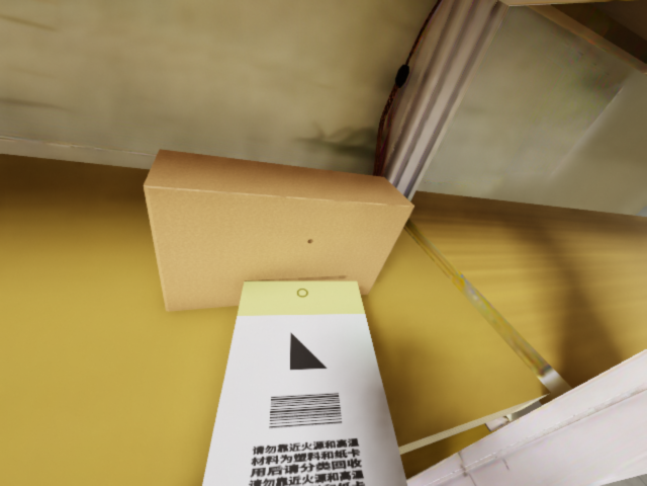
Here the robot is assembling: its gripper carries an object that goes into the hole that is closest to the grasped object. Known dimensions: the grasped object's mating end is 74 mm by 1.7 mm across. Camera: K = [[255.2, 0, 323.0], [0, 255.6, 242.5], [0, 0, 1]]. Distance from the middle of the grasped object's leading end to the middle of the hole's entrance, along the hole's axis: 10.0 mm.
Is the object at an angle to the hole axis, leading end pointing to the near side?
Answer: no
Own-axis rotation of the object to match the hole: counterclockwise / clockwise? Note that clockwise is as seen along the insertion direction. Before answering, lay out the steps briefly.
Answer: Across its leading end, its midline runs from (248, 281) to (353, 281)
Matched to the hole, that would run from (248, 275) to (351, 286)
So it's rolled about 9° counterclockwise
Answer: clockwise
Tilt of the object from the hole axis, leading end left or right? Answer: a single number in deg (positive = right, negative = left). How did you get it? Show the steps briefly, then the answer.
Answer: Leading end at (302, 281)
50 mm back along its center line: (304, 356)
If it were straight, that would be at (325, 353)
The difference has a component of 21.0 px left
At about 1.97 px/mm, that's 21.0 / 1.97 = 10.7 mm
Its back end leans asin(10.7 / 50) = 12° that way, so its leading end points right
Answer: 12
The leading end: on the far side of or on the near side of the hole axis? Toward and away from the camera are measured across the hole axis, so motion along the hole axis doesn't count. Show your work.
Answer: Leading end at (302, 281), hole at (299, 279)
Gap along the axis ≈ 10.0 mm
Pushed straight in, it lands at (298, 270)
Its miss has a component of 8.7 px to the near side
Scale that way ≈ 0.95 px/mm
Offset = 8.7 / 0.95 = 9.2 mm
Answer: near side
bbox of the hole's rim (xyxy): [243, 275, 347, 284]
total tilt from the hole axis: 13 degrees
